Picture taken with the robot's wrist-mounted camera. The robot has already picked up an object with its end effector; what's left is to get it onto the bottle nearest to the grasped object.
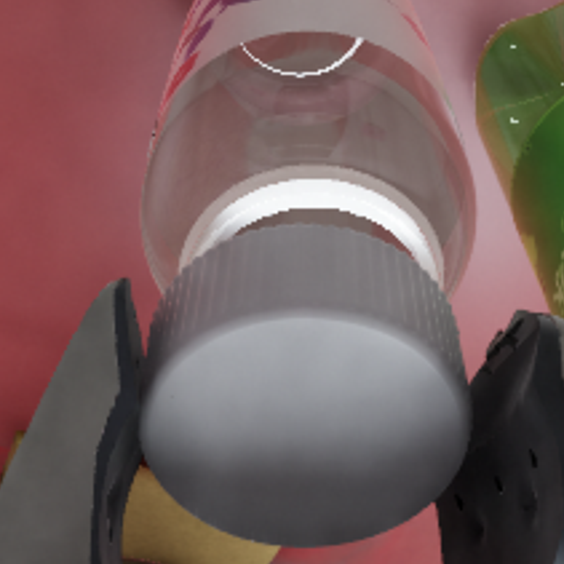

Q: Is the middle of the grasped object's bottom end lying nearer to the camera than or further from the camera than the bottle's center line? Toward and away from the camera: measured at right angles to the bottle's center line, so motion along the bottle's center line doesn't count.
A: nearer
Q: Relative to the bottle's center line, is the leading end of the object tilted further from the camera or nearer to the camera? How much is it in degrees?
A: nearer, 1°
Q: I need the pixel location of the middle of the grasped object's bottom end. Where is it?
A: [303, 355]
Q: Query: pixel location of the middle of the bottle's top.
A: [312, 307]
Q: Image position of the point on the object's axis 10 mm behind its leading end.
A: [304, 403]
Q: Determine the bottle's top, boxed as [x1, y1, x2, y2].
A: [181, 190, 444, 408]
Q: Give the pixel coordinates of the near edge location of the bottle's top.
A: [308, 189]
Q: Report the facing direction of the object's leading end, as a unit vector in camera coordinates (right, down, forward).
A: [-0.05, -0.48, 0.87]
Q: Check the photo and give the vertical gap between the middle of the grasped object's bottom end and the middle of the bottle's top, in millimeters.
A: 21.7 mm
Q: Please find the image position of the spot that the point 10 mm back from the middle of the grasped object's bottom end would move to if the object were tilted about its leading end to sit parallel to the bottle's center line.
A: [305, 402]
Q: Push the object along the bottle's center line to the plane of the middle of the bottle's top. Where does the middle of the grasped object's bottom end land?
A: [301, 270]
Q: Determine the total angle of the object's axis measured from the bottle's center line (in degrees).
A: 2°
